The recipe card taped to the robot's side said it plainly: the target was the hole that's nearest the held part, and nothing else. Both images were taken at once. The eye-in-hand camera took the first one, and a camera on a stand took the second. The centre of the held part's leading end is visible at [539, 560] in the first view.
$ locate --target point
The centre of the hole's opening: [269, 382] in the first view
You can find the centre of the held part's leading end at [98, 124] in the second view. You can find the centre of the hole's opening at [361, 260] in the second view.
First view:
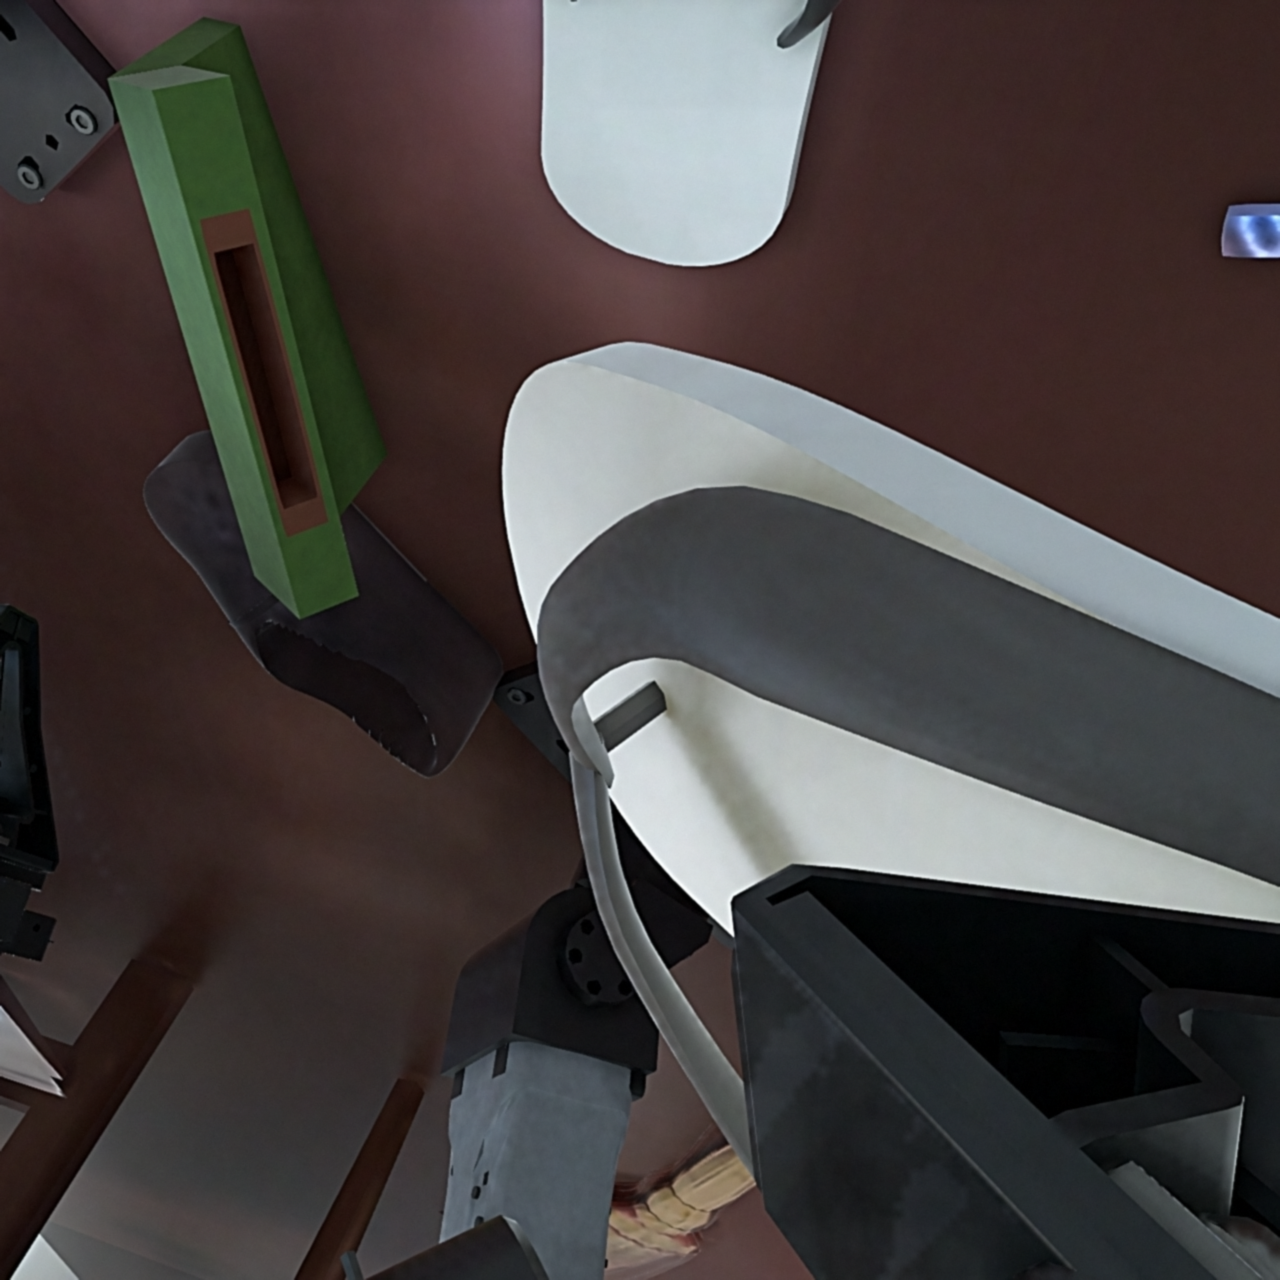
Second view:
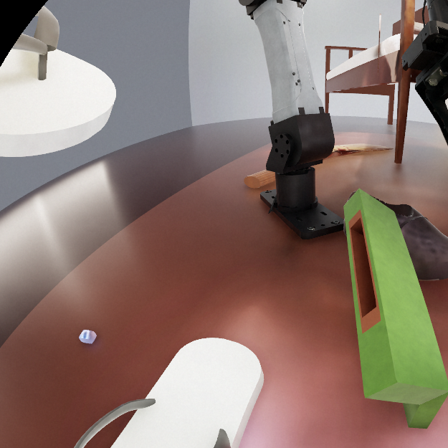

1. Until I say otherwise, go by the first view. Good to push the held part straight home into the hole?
Not yet. Swing the held part's back end 5° right and 6° down in the image, pivoting on its leading end. Move the held part 9.9 mm right and 8.6 mm down in the image. Then push it straight in.
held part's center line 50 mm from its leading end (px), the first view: [669, 640]
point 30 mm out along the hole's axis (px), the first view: [308, 408]
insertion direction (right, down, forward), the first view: [-0.58, -0.39, 0.71]
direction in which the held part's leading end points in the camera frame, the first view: [-0.51, -0.32, 0.80]
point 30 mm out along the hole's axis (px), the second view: [321, 239]
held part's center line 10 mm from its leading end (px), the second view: [85, 117]
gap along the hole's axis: 173.4 mm
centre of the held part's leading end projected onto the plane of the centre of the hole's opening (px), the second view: [372, 262]
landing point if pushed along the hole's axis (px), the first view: [233, 360]
